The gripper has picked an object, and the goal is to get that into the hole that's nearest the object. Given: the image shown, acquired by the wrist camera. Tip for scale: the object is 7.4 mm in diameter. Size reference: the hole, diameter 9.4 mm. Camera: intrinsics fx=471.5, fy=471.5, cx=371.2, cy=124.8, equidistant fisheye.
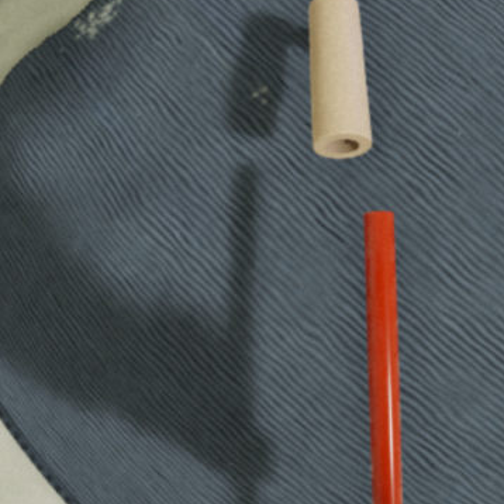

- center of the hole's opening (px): [342, 146]
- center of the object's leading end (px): [378, 213]
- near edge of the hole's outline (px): [341, 139]
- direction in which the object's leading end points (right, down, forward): [-0.03, -0.95, 0.31]
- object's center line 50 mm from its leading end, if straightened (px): [399, 419]
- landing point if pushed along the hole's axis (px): [370, 133]

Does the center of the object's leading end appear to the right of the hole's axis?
yes

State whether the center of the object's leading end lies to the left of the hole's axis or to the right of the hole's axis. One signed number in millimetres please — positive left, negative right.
-7.8

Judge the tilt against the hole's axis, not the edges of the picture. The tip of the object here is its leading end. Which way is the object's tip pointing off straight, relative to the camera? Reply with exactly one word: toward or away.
toward

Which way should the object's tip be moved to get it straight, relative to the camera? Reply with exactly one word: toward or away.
away

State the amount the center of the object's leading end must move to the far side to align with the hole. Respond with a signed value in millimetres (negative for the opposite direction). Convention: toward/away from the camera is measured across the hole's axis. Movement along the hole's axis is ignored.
6.7

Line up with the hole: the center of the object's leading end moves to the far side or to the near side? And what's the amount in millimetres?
far side, 6.7 mm

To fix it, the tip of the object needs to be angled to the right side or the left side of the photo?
It needs to be angled to the left side.

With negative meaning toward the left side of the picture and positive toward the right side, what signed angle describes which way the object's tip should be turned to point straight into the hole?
-4°
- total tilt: 10°
